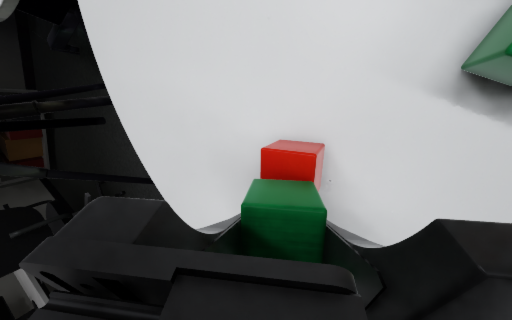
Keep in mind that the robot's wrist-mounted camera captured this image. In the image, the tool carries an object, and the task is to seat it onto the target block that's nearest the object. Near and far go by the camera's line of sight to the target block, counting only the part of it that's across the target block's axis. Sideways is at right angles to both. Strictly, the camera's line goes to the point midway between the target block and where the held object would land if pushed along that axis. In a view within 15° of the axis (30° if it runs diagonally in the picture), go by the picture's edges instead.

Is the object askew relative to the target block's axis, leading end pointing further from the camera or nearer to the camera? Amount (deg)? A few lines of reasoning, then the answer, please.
Leading end at (281, 206)
30 mm back along its center line: (281, 226)
If it were straight, that would be at (267, 226)
The difference has a component of 8.2 px nearer to the camera
At about 1.09 px/mm, that's 8.2 / 1.09 = 7.5 mm
Its rear end leans asin(7.5 / 30) = 14° that way, so its leading end points further from the camera
Answer: 14° further
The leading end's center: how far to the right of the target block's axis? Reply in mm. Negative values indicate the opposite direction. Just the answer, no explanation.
13.9
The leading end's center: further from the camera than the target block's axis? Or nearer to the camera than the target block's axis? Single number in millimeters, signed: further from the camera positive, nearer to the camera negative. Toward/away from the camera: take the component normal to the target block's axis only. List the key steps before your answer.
Leading end at (281, 206), target block at (284, 178)
Gap along the axis ≈ 11.5 mm
Pushed straight on, it lands at (286, 201)
Its miss has a component of 15.9 px further from the camera
Scale that way ≈ 0.97 px/mm
Offset = 15.9 / 0.97 = 16.4 mm
Answer: 16.4
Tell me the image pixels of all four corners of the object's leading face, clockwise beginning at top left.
(253, 177), (313, 180), (309, 235), (252, 230)
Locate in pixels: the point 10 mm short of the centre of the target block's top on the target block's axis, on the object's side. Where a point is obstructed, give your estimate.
(280, 182)
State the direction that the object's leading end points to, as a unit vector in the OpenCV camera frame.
[0.13, -0.21, 0.97]
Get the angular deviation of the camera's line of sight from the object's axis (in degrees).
26
